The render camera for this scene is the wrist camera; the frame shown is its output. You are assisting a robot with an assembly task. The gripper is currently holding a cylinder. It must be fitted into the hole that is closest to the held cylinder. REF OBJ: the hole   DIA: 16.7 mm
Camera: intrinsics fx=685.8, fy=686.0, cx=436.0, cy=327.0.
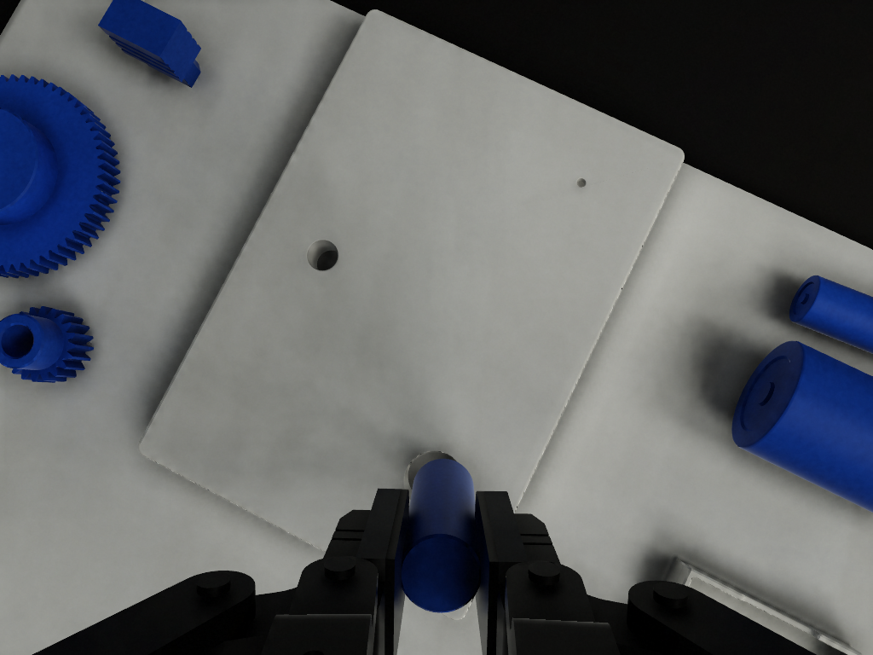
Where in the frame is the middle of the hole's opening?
(434, 481)
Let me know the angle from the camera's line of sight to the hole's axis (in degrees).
7
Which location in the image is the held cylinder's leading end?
(443, 487)
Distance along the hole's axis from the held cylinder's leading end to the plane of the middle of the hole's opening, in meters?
Unclear from nearly end-on: roughly 0.0050 to 0.0250 m. A look from the side would help.
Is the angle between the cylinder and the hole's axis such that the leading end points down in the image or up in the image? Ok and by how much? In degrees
12° up
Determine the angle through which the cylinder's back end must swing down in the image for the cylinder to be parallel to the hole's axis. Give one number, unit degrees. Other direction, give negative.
-12
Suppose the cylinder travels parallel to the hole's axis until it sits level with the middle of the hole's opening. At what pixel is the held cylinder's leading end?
(444, 482)
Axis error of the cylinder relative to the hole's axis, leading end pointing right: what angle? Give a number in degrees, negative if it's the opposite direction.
-1
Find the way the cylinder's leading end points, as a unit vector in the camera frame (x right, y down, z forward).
[0.02, -0.11, 0.99]
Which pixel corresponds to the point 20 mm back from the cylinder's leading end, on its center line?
(442, 516)
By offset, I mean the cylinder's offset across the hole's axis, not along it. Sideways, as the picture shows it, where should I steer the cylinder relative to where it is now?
Further left
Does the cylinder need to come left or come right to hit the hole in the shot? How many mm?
Left, 2.8 mm
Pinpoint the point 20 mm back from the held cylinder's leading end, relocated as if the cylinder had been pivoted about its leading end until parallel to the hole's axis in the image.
(441, 498)
